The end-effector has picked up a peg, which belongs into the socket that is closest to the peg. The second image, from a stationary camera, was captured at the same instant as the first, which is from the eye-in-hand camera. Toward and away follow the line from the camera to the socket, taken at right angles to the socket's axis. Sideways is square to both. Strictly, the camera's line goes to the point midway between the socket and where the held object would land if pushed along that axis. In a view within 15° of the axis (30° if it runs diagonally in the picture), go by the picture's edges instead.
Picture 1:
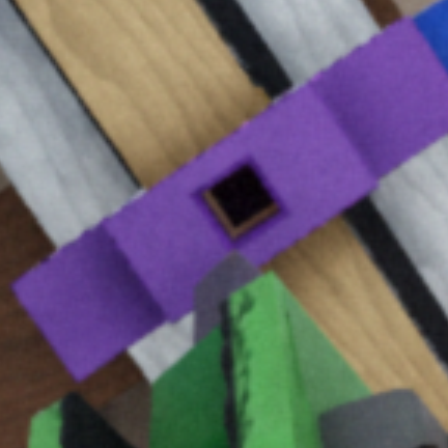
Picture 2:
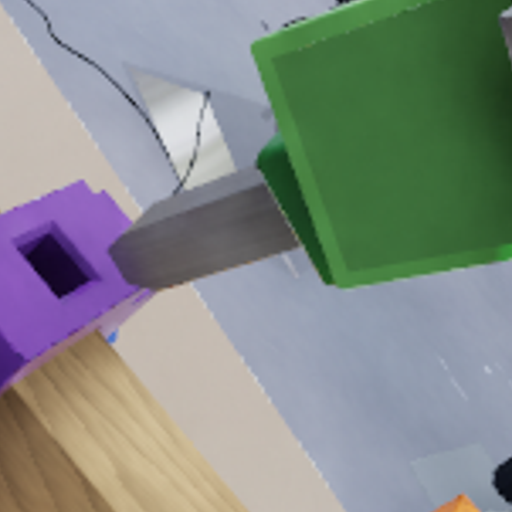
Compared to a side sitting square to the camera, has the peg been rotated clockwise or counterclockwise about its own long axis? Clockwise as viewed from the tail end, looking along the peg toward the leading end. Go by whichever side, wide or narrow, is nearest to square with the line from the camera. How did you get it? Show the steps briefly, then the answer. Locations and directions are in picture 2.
Across its leading end, its midline runs from [113, 236] to [139, 277]
Square to the camera, that would run from [118, 233] to [134, 280]
So it's rolled about 19° counterclockwise
Final answer: Counterclockwise

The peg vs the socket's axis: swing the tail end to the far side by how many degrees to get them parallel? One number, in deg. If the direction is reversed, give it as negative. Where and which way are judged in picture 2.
14

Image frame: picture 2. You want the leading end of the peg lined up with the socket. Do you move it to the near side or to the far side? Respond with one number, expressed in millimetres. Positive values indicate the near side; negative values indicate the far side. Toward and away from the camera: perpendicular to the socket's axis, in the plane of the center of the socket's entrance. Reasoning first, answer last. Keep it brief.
Leading end at [126, 257], socket at [57, 261]
Gap along the axis ≈ 11.7 mm
Pushed straight in, it lands at [69, 312]
Its miss has a component of 27.9 px to the near side
Scale that way ≈ 4.55 px/mm
Offset = 27.9 / 4.55 = 6.1 mm
Final answer: -6.1

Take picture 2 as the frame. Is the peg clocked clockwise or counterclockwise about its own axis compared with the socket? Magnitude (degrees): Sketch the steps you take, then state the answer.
Across its leading end, its midline runs from [113, 236] to [139, 277]
Matched to the socket, that would run from [116, 234] to [136, 279]
So it's rolled about 11° counterclockwise
Final answer: Counterclockwise, 11°

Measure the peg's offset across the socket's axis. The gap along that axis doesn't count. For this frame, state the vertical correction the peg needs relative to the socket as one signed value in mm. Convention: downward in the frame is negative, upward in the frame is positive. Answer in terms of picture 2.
+5.6 mm

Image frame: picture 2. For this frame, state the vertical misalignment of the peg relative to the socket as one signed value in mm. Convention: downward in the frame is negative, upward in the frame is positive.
-5.6 mm

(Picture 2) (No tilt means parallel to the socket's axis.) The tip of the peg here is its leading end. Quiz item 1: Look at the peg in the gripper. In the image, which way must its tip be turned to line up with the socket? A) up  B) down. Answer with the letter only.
B

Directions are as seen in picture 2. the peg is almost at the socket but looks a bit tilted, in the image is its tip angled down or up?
its tip is angled up.
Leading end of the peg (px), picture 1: [234, 270]
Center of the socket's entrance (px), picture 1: [240, 204]
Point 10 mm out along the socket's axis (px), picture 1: [239, 208]
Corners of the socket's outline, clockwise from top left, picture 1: [194, 195], [249, 158], [285, 212], [231, 249]
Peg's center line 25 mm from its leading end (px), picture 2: [291, 200]
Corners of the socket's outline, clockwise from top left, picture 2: [14, 242], [53, 224], [98, 278], [62, 299]
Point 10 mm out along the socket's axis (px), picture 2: [104, 213]
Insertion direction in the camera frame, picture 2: [-0.64, 0.55, 0.54]
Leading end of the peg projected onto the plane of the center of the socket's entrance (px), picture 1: [235, 261]
